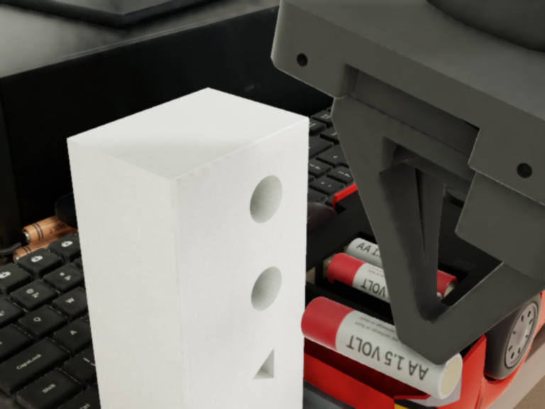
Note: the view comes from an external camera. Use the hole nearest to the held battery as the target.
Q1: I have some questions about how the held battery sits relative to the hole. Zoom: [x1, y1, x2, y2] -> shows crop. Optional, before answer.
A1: [180, 99, 490, 409]
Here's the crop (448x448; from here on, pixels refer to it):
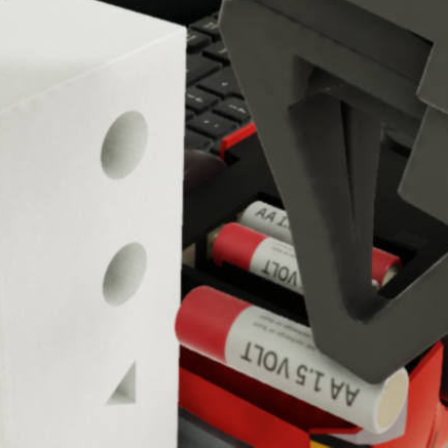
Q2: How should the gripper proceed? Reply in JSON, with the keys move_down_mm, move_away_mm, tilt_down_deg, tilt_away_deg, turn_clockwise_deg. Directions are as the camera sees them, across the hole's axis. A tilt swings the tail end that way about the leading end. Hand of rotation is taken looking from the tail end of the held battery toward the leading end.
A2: {"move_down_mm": -1.7, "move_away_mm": 0.7, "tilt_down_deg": 2, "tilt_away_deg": 2, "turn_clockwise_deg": 0}
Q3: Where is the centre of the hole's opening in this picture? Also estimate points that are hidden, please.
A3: (125, 274)
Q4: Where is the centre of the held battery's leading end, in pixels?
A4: (188, 312)
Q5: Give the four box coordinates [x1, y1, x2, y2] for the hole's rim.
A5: [102, 242, 146, 306]
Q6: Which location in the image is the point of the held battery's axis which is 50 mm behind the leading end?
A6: (392, 401)
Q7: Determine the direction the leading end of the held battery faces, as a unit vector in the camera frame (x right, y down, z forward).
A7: [-0.76, -0.26, 0.60]
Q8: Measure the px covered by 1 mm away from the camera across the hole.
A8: 2.4
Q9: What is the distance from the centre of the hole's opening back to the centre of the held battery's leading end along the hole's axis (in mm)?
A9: 19.7 mm
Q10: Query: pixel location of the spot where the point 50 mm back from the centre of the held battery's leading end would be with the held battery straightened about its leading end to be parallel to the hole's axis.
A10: (392, 409)
